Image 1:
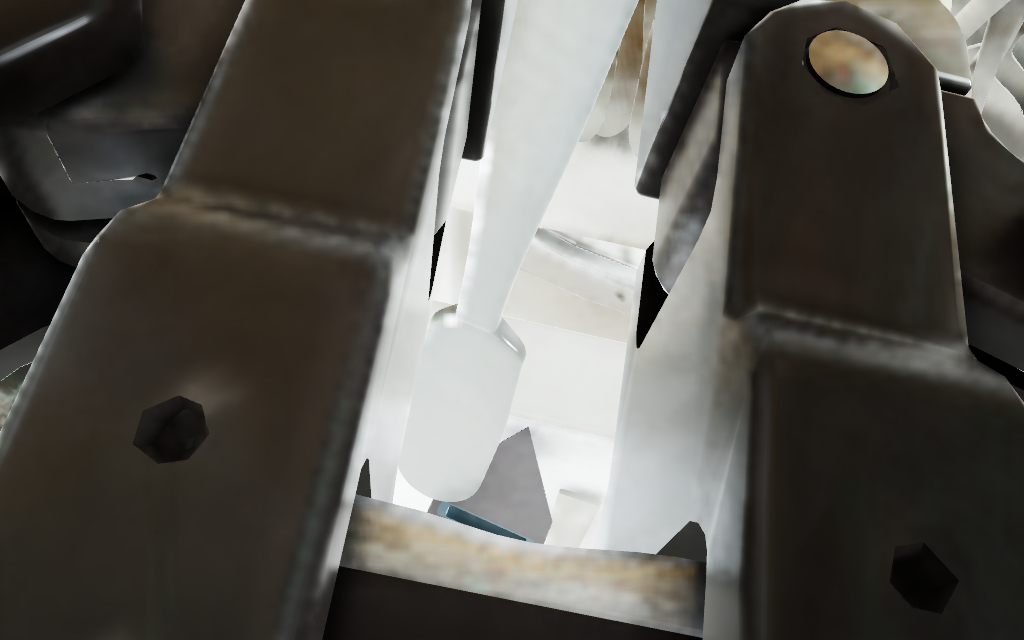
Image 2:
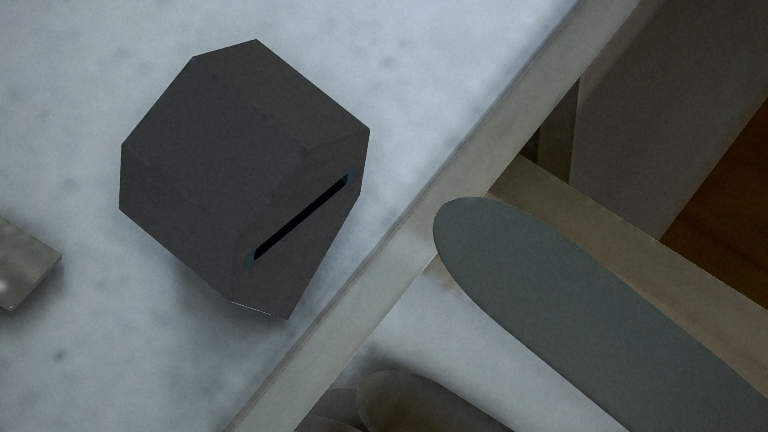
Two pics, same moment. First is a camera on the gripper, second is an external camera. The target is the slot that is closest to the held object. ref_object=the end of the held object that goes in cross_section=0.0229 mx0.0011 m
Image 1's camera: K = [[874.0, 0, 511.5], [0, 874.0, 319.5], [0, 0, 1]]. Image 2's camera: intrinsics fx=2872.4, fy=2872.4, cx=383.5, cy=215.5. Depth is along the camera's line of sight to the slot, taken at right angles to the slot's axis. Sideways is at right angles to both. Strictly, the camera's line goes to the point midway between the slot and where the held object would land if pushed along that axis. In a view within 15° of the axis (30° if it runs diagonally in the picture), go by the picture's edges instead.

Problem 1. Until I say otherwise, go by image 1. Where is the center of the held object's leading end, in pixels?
(429,496)
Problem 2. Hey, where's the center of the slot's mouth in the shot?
(486,527)
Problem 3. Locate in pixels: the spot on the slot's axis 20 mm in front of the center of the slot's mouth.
(496,507)
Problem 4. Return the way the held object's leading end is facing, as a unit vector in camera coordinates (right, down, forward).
[-0.18, 0.49, 0.85]
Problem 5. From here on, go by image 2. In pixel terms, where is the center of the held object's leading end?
(442,206)
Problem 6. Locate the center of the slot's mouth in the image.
(301,216)
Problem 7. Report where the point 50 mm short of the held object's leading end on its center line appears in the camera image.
(646,372)
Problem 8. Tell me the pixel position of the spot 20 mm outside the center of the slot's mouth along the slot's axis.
(380,280)
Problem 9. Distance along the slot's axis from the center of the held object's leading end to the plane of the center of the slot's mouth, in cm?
1.9 cm
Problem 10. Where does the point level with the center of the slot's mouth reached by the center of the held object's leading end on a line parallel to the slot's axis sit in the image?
(369,148)
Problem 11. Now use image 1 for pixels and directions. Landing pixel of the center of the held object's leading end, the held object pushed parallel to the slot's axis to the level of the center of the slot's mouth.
(424,515)
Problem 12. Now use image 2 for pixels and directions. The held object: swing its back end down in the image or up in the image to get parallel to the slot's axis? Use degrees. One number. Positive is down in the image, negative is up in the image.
-1
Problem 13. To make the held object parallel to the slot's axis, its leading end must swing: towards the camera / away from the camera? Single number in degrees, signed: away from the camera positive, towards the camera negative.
0
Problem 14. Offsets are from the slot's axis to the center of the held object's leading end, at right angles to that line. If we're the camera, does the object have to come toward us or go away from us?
toward us
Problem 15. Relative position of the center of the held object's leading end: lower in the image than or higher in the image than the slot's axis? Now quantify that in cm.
higher, 1.8 cm
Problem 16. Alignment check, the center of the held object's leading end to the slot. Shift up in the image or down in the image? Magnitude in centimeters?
down, 1.8 cm
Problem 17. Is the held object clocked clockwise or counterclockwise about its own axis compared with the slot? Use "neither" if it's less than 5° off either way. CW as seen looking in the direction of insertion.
neither
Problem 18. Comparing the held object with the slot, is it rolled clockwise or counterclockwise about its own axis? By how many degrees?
counterclockwise, 2°
